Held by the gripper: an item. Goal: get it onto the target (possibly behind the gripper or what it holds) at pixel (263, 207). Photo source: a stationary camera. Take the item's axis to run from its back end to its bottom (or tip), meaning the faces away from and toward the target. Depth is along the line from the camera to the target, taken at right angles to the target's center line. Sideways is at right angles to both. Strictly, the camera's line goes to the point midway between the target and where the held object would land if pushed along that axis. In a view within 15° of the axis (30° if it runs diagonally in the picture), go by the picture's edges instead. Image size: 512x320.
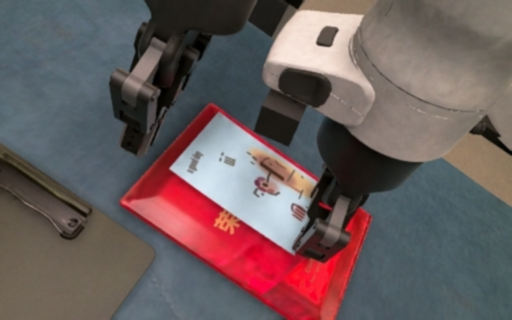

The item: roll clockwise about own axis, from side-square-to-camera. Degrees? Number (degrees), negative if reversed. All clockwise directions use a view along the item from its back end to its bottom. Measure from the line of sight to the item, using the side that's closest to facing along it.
-8

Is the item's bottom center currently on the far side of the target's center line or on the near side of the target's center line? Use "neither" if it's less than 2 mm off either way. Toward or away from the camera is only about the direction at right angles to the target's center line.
Far side

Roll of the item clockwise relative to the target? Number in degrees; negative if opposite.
0
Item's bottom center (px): (267, 189)
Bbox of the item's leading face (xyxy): [199, 132, 326, 256]
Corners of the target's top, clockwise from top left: (216, 116), (358, 216), (320, 317), (147, 196)
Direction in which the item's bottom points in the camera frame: [-0.35, 0.50, 0.79]
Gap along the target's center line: 8.7 mm
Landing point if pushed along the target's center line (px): (264, 193)
